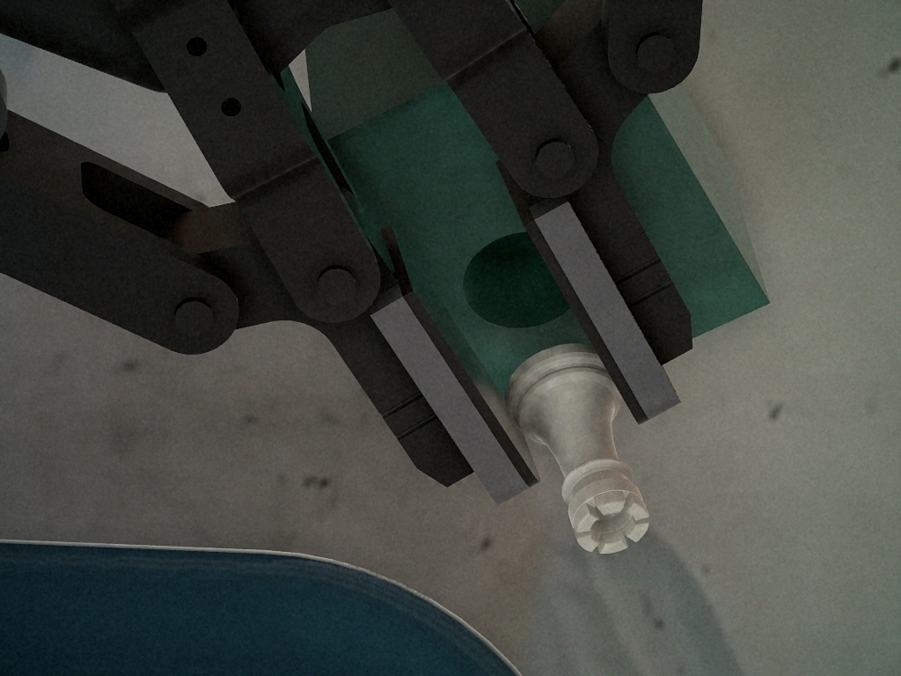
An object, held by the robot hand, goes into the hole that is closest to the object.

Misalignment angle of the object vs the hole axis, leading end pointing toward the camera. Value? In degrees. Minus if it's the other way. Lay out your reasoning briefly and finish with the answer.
Leading end at (561, 383)
20 mm back along its center line: (596, 482)
If it were straight, that would be at (580, 478)
The difference has a component of 7.5 px away from the camera
At about 5.11 px/mm, that's 7.5 / 5.11 = 1.5 mm
Its back end leans asin(1.5 / 20) = 4° that way, so its leading end points toward the camera
So: 4
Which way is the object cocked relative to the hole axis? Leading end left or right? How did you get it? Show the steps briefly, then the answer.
Leading end at (561, 383)
20 mm back along its center line: (596, 482)
If it were straight, that would be at (580, 478)
The difference has a component of 15.0 px right
At about 7.18 px/mm, that's 15.0 / 7.18 = 2.1 mm
Its back end leans asin(2.1 / 20) = 6° that way, so its leading end points left
So: Left
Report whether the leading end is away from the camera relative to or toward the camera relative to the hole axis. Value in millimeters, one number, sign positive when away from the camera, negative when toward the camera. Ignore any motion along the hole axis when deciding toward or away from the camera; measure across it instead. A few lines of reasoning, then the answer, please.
Leading end at (561, 383), hole at (524, 280)
Gap along the axis ≈ 22.2 mm
Pushed straight in, it lands at (541, 287)
Its miss has a component of 9.5 px away from the camera
Scale that way ≈ 5.05 px/mm
Offset = 9.5 / 5.05 = 1.9 mm
So: 1.9
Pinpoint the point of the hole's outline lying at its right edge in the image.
(585, 268)
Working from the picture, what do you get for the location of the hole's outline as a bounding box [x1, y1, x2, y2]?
[462, 232, 585, 327]
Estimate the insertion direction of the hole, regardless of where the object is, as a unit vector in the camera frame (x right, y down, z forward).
[-0.10, -0.65, 0.75]
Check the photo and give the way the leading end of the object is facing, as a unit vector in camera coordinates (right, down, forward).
[-0.22, -0.68, 0.70]
